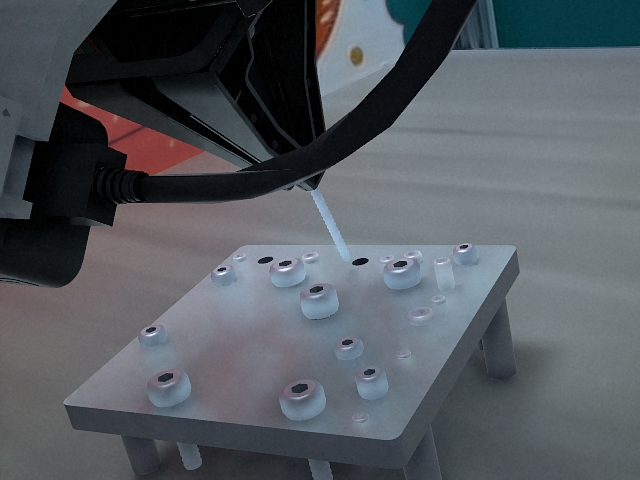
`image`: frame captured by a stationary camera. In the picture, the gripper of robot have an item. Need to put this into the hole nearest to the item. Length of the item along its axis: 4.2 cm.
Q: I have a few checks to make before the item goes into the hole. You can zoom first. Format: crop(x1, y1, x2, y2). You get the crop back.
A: crop(270, 140, 410, 280)
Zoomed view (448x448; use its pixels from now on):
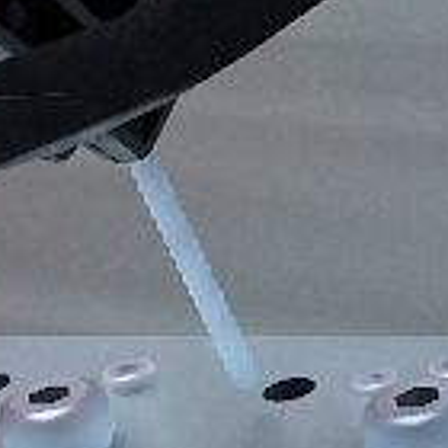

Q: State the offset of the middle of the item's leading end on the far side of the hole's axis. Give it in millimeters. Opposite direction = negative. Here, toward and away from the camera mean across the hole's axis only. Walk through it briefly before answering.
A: Leading end at (247, 379), hole at (289, 389)
Gap along the axis ≈ 5.0 mm
Pushed straight in, it lands at (256, 420)
Its miss has a component of 23.4 px closer to the camera
Scale that way ≈ 3.66 px/mm
Offset = 23.4 / 3.66 = 6.4 mm
Answer: -6.4

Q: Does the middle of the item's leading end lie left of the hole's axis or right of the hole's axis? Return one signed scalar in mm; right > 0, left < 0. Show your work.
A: Leading end at (247, 379), hole at (289, 389)
Gap along the axis ≈ 5.0 mm
Pushed straight in, it lands at (256, 420)
Its miss has a component of 38.3 px left
Scale that way ≈ 9.03 px/mm
Offset = 38.3 / 9.03 = 4.2 mm
Answer: -4.2

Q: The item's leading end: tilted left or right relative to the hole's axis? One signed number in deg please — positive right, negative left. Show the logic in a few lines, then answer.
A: Leading end at (247, 379)
30 mm back along its center line: (148, 172)
If it were straight, that would be at (190, 125)
The difference has a component of 50.6 px left
At about 9.57 px/mm, that's 50.6 / 9.57 = 5.3 mm
Its back end leans asin(5.3 / 30) = 10° that way, so its leading end points right
Answer: 10

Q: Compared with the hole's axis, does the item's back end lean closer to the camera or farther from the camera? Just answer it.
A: closer

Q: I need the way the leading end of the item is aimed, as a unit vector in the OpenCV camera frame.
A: [0.36, 0.73, 0.58]

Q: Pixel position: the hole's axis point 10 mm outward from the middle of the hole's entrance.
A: (271, 308)
